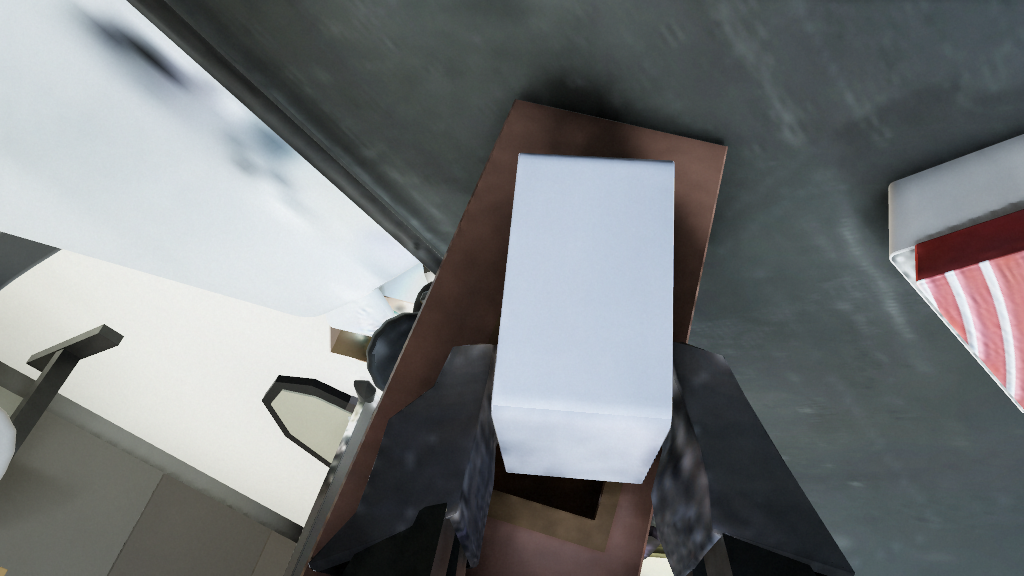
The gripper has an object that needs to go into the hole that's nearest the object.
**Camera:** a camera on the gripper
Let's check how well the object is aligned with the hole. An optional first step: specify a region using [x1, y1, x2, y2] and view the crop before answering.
[360, 106, 830, 576]
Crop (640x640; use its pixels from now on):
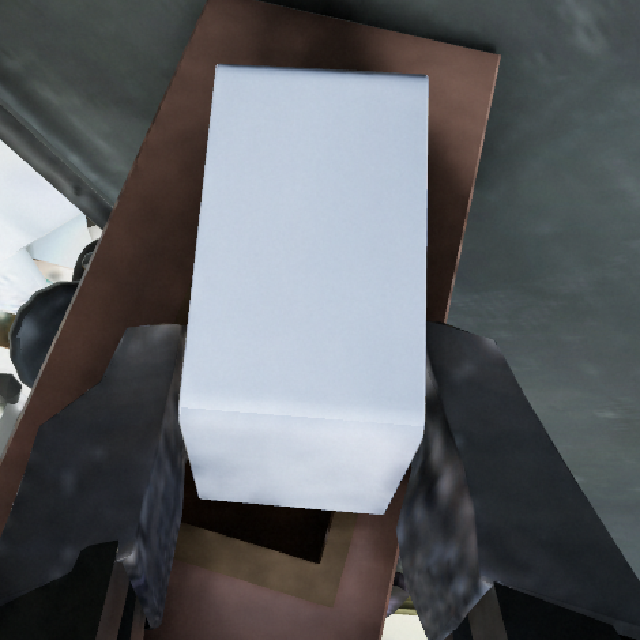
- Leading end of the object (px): (299, 356)
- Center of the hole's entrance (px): (268, 390)
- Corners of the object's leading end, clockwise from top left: (227, 216), (389, 227), (382, 517), (199, 501)
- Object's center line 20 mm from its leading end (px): (305, 296)
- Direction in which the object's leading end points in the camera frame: [0.05, 0.43, 0.90]
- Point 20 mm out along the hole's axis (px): (280, 311)
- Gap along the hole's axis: 6.8 mm
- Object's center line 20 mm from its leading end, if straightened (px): (316, 269)
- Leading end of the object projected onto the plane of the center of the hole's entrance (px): (295, 381)
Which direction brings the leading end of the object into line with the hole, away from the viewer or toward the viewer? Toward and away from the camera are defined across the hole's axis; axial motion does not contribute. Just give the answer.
Toward
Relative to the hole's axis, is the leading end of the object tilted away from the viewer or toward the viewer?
Away
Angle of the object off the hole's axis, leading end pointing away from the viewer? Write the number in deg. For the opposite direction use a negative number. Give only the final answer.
10
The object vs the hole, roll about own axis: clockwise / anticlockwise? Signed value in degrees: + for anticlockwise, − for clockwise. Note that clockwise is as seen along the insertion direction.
11
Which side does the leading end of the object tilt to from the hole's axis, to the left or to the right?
Right
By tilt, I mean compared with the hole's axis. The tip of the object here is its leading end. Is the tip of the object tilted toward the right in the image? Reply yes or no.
yes
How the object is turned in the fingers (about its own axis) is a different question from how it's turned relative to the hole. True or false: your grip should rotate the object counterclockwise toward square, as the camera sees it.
True
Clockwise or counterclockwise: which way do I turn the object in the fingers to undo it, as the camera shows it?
counterclockwise
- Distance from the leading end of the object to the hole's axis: 3.8 mm
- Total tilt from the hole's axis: 10 deg
